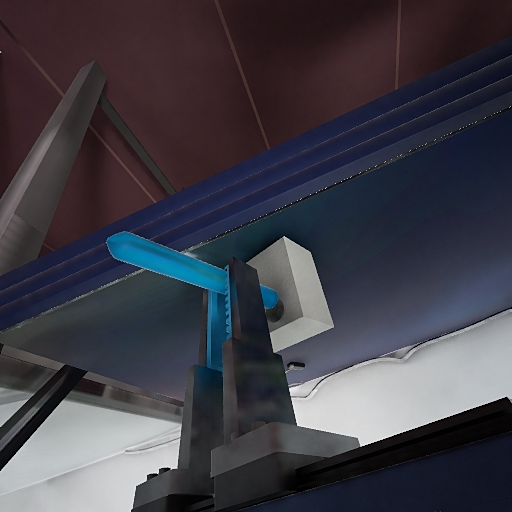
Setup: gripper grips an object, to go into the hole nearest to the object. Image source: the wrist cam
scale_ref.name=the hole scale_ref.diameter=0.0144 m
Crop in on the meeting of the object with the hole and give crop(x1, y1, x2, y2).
crop(210, 240, 310, 340)
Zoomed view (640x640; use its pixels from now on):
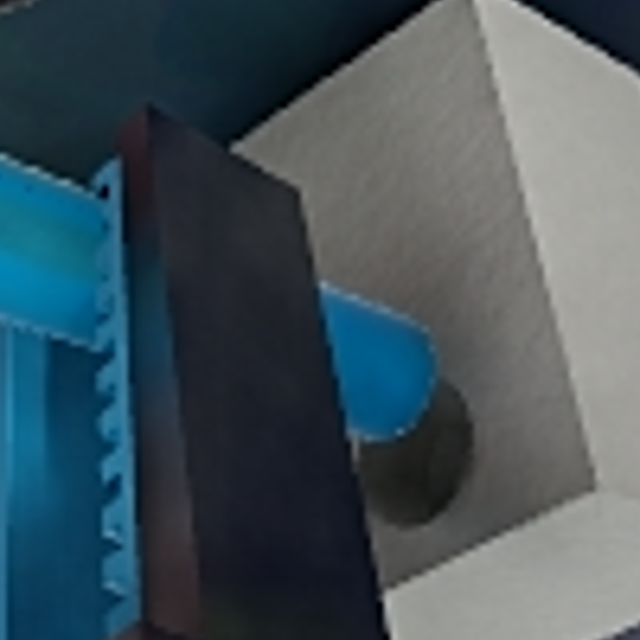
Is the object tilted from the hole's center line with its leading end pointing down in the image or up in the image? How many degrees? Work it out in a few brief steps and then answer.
Leading end at (389, 378)
30 mm back along its center line: (150, 292)
If it were straight, that would be at (150, 291)
The difference has a component of 1.0 px down in the image
At about 12.03 px/mm, that's 1.0 / 12.03 = 0.1 mm
Its back end leans asin(0.1 / 30) = 0° that way
=> 0°
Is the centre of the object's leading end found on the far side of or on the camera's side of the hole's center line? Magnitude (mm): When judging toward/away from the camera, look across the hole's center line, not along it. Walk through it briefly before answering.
Leading end at (389, 378), hole at (413, 450)
Gap along the axis ≈ 1.6 mm
Pushed straight in, it lands at (401, 383)
Its miss has a component of 32.7 px away from the camera
Scale that way ≈ 7.71 px/mm
Offset = 32.7 / 7.71 = 4.2 mm
=> Far side, 4.2 mm
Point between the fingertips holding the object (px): (130, 240)
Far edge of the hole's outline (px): (361, 431)
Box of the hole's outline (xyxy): [356, 374, 473, 528]
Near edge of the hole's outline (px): (468, 471)
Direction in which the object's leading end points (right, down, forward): [0.70, 0.34, 0.63]
